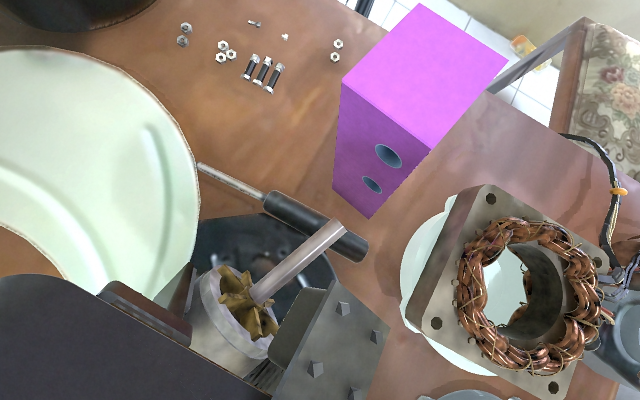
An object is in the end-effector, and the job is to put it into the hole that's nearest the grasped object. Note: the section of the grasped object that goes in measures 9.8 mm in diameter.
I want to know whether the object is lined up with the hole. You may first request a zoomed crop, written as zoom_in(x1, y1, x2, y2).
zoom_in(290, 140, 430, 280)
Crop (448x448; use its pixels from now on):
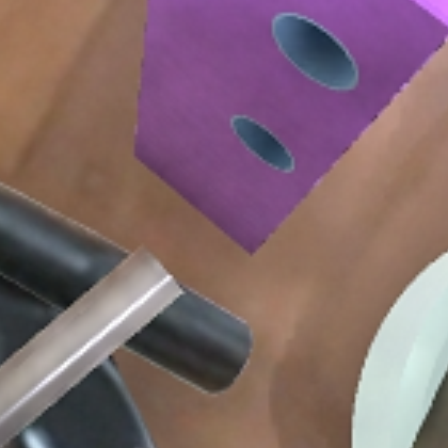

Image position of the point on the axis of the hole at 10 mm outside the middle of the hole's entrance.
(222, 189)

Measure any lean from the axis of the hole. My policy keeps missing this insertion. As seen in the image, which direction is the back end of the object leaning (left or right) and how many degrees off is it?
Left, 8 degrees

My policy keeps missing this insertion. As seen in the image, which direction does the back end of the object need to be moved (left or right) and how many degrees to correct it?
Right, 8 degrees

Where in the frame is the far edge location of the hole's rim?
(254, 152)

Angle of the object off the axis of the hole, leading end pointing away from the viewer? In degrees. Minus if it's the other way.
-8

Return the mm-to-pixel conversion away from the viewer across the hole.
2.1

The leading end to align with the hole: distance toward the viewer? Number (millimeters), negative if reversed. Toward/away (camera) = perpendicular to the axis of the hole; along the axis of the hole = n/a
5.1

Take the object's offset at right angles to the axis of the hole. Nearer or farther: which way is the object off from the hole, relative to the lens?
Farther

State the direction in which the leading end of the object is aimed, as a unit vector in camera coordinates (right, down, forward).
[0.76, -0.65, 0.01]

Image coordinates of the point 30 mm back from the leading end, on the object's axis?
(20, 390)

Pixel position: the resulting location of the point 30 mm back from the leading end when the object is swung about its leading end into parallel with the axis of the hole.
(36, 412)

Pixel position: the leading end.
(163, 268)

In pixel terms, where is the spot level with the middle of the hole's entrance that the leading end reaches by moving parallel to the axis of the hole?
(261, 156)

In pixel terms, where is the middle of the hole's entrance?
(262, 143)
